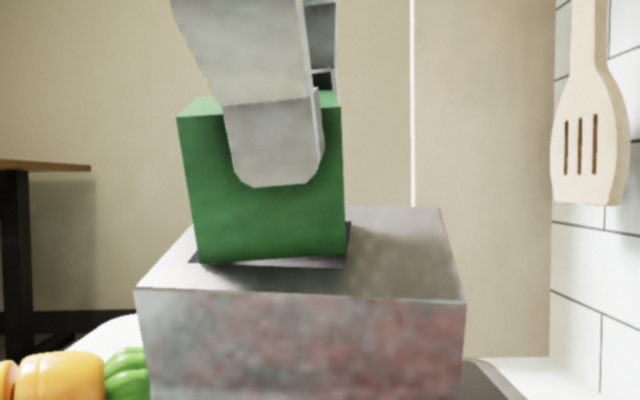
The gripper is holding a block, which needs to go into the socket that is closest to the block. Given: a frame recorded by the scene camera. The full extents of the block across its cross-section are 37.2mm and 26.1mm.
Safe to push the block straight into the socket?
No. Roll the block 10° clockwise, as seen from its tail end. Then push it straight in.
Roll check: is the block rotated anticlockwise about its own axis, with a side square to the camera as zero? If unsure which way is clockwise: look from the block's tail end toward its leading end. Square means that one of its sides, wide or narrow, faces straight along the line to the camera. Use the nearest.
no
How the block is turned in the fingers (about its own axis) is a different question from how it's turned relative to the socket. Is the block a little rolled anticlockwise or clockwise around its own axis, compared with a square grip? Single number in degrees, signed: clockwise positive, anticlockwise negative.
-10
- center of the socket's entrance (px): (276, 240)
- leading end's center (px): (275, 236)
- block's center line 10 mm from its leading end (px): (271, 203)
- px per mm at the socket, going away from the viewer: 1.5
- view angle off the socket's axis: 65°
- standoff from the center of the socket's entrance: 1.1 mm
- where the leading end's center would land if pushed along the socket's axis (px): (275, 240)
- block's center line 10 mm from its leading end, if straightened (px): (272, 203)
